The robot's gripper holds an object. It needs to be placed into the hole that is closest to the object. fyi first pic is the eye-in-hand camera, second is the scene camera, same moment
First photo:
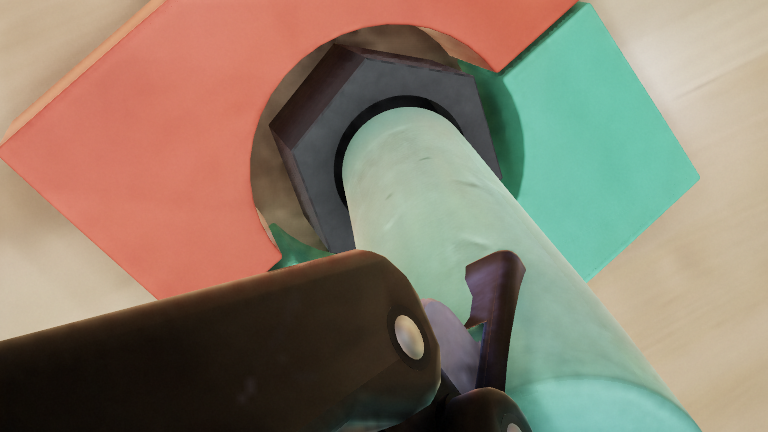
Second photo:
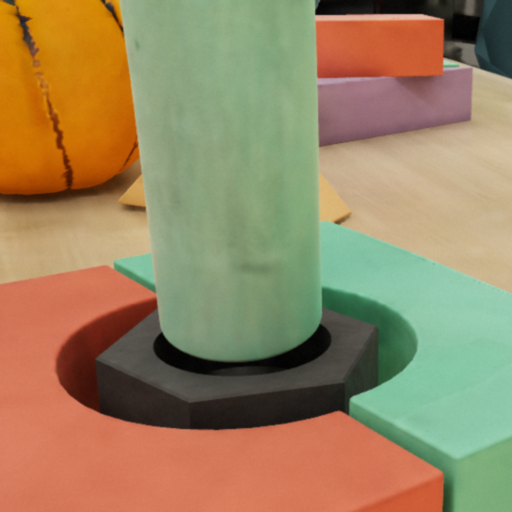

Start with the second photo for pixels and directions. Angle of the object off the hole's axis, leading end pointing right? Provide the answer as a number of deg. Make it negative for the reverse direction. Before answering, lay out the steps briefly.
Leading end at [242, 319]
50 mm back along its center line: [227, 120]
If it were straight, that would be at [233, 107]
The difference has a component of 6.6 px left
At about 4.78 px/mm, that's 6.6 / 4.78 = 1.4 mm
Its back end leans asin(1.4 / 50) = 2° that way, so its leading end points right
Answer: 2

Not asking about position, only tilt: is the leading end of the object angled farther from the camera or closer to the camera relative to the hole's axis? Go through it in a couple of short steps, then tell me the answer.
If it were straight, the object would be seen about 69° from end-on
It's seen about 57° from end-on
Its back end leans 69 - 57 = 12° closer to the camera, so its leading end points farther from the camera
Answer: Farther

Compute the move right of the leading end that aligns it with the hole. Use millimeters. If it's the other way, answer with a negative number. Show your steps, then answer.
Leading end at [242, 319], hole at [243, 340]
Gap along the axis ≈ 5.6 mm
Pushed straight in, it lands at [243, 341]
Its miss has a component of 0.5 px left
Scale that way ≈ 4.31 px/mm
Offset = 0.5 / 4.31 = 0.1 mm
Answer: 0.1

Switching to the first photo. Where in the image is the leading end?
[406, 170]

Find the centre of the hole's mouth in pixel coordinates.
[402, 165]

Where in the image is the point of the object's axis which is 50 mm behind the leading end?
[432, 227]

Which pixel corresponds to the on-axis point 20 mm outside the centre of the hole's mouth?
[425, 183]

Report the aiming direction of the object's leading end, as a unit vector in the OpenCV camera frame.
[-0.10, -0.31, 0.94]

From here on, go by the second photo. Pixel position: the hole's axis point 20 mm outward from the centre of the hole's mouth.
[240, 260]

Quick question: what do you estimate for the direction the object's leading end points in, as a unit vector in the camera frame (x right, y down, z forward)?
[-0.06, 0.85, 0.53]

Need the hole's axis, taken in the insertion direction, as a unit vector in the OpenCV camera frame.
[-0.04, 0.94, 0.34]

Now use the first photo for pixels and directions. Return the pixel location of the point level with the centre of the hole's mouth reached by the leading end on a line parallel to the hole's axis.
[400, 165]

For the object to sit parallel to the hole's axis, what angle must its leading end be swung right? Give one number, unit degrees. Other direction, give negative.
-12

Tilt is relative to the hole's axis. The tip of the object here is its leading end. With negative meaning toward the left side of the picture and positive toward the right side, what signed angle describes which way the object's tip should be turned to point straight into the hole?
-12°
